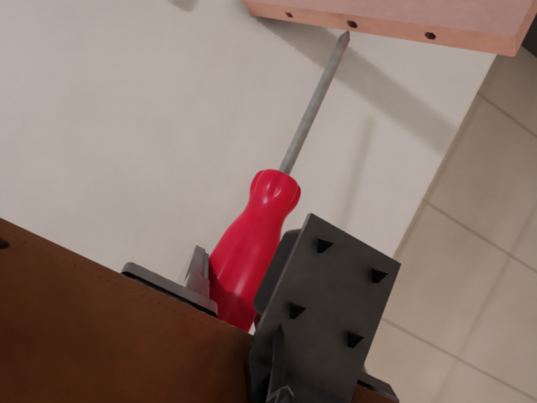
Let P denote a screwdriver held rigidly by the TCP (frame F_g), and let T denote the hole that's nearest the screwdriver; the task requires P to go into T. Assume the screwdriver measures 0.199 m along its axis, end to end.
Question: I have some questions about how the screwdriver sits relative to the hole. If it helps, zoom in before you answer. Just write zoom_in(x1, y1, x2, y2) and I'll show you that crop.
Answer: zoom_in(290, 0, 390, 100)
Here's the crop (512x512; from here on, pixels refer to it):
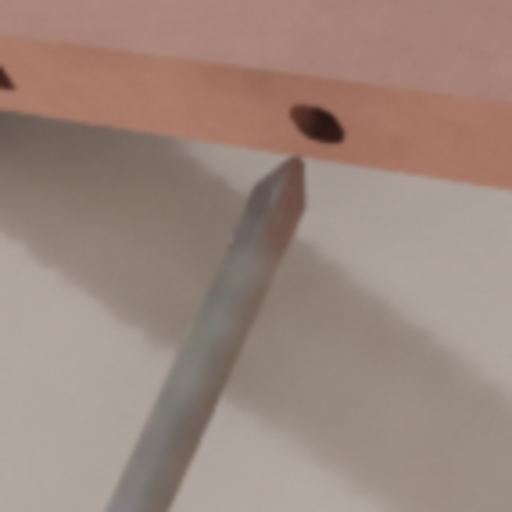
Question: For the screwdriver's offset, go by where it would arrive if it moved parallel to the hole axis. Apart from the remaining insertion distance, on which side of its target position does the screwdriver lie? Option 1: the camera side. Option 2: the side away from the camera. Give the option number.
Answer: 1
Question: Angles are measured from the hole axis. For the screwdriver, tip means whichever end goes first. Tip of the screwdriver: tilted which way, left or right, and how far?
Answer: 3° to the left
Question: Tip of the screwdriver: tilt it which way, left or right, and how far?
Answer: 3° to the right
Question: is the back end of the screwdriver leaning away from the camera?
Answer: no
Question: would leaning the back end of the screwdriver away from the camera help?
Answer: yes
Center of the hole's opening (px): (317, 124)
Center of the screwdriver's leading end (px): (296, 160)
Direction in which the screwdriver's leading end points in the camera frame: [0.40, -0.87, 0.30]
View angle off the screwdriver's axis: 48°
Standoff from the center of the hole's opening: 5.5 mm
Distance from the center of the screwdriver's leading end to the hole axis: 2.0 mm
